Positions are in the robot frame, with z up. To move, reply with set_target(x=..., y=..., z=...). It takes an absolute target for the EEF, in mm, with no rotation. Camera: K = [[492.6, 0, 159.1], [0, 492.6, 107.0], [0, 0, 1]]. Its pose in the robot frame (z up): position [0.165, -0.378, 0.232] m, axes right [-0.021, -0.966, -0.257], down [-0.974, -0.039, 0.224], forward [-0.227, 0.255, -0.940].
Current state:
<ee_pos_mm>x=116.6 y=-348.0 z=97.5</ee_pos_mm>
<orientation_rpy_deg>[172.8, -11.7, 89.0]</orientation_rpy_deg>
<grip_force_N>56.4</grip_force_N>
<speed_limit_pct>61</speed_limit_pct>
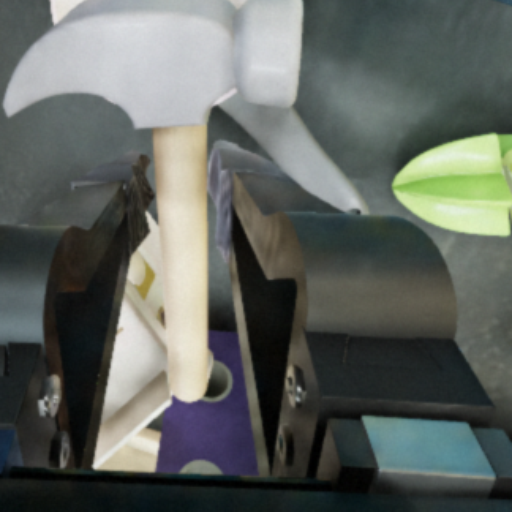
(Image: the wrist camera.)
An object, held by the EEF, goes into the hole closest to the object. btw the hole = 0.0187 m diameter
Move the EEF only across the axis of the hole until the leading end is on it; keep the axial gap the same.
set_target(x=114.3, y=-350.4, z=104.8)
